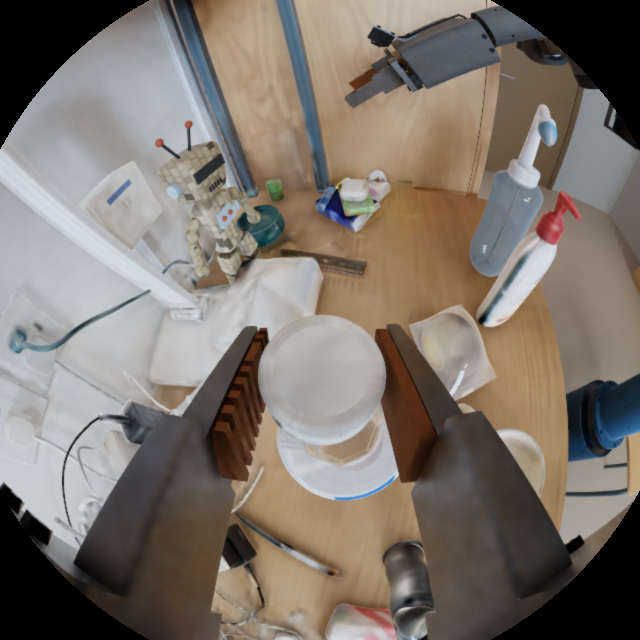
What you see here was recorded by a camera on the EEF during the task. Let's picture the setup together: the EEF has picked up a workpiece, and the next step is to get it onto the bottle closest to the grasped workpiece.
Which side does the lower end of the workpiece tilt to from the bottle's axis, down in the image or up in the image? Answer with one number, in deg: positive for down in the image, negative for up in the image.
1

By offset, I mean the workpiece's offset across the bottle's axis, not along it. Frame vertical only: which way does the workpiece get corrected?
Toward the bottom

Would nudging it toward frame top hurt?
Yes

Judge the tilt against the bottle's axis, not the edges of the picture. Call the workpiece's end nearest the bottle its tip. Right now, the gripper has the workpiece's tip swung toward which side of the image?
Left

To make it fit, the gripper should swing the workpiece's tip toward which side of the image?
Right
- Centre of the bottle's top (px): (338, 422)
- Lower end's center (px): (321, 389)
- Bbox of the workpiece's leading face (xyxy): [266, 339, 377, 445]
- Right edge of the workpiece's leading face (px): (377, 388)
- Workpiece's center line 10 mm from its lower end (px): (322, 378)
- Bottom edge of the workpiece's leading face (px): (322, 445)
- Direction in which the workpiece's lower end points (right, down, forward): [0.00, 0.52, 0.86]
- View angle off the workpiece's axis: 15 degrees

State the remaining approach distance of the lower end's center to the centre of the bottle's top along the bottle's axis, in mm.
Can't tell exactly from nearly end-on: roughly 0 to 7 mm. A side view would help.
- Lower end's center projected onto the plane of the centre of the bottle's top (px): (323, 392)
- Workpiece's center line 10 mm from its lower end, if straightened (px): (315, 379)
